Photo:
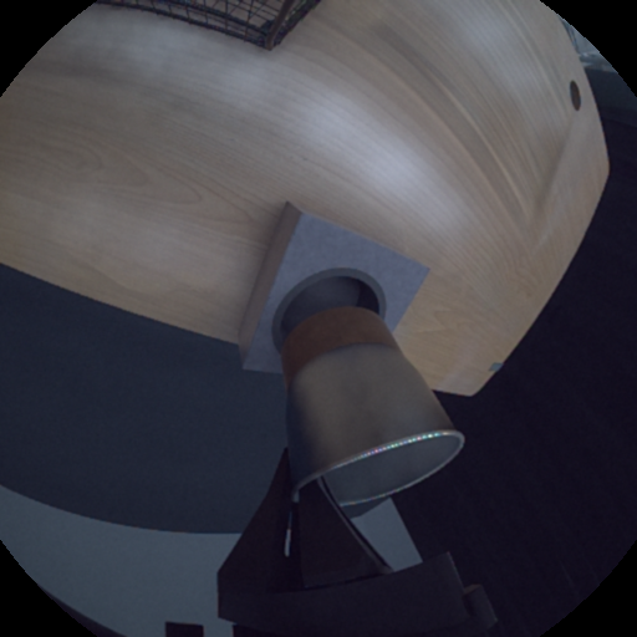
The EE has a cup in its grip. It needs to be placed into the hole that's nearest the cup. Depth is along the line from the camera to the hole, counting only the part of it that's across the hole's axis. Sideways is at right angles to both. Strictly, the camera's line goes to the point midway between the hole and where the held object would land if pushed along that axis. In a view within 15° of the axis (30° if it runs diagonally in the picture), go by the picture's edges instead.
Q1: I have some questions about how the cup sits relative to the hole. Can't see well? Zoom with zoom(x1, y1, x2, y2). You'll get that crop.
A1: zoom(160, 140, 500, 480)
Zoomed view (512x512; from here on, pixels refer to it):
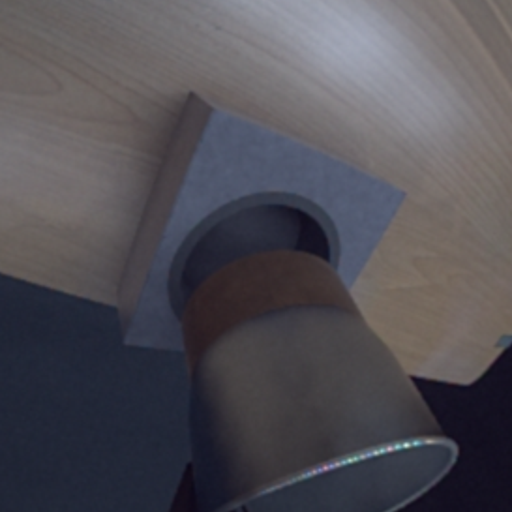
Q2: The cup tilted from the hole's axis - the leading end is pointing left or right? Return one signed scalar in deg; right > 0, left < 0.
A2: 7
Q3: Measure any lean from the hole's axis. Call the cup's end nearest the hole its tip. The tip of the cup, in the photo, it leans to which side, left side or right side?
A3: right
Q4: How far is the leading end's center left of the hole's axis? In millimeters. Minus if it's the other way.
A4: 6.6
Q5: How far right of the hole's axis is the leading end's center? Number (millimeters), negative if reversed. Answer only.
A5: -6.6
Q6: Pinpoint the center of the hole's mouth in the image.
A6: (259, 277)
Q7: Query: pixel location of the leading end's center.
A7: (266, 319)
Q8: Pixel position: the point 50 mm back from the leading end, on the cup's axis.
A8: (302, 423)
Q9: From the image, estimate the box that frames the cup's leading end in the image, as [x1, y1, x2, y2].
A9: [181, 248, 345, 372]
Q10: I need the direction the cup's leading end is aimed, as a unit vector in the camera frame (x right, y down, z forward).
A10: [-0.19, -0.60, 0.78]
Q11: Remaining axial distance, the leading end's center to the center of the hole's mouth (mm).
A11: 24.6 mm
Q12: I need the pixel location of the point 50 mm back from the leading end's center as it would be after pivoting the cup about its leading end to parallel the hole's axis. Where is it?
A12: (319, 415)
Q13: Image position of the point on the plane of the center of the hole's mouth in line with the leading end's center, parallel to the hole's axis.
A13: (246, 284)
